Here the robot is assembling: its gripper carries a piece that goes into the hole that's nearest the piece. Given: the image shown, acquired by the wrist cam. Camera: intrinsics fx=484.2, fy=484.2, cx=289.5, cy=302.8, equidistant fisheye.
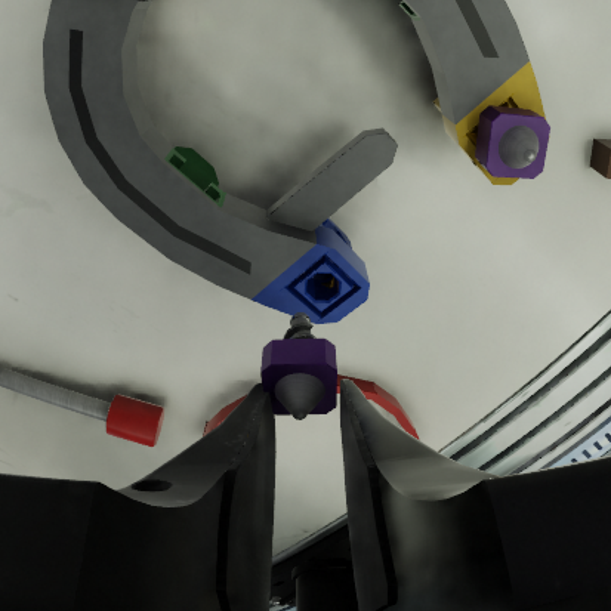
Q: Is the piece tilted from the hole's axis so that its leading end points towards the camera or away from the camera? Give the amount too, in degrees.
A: 1 degree towards
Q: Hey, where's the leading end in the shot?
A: (300, 317)
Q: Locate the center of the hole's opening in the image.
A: (322, 288)
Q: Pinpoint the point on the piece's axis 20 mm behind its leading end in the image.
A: (300, 357)
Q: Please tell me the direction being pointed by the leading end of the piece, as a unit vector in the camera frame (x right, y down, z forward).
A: [0.02, -0.59, 0.81]
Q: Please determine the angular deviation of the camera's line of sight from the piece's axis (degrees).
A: 38
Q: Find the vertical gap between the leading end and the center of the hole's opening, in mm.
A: 18
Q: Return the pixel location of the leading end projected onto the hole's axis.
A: (325, 317)
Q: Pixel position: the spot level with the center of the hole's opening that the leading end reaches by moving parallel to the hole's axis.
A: (299, 288)
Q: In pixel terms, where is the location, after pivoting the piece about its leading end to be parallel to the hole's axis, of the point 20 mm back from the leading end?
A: (301, 357)
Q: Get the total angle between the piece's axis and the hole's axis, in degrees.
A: 1
